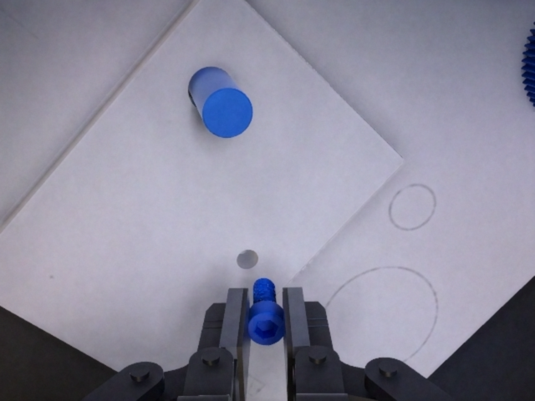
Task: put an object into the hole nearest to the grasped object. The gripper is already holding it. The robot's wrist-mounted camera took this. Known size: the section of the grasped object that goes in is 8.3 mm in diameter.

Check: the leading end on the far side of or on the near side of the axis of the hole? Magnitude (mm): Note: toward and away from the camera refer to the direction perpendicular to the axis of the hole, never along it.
2.0 mm to the near side
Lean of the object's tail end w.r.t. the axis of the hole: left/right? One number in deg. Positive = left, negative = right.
9.1
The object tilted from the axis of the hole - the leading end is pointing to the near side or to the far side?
Far side
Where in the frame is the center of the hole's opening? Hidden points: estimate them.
x=247, y=259
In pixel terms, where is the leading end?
x=264, y=287
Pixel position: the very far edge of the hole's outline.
x=251, y=268
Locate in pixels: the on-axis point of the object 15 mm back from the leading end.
x=265, y=308
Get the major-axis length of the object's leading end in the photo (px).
22
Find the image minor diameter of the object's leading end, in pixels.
19
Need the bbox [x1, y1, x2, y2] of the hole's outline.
[237, 250, 258, 269]
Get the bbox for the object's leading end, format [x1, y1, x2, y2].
[252, 277, 275, 297]
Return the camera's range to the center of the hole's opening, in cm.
24.9 cm
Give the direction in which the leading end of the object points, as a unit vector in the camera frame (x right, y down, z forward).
[-0.04, -0.35, 0.94]
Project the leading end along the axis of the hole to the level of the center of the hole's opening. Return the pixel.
x=250, y=254
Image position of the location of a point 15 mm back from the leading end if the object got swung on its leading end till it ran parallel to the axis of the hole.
x=273, y=309
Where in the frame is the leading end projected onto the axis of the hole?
x=261, y=293
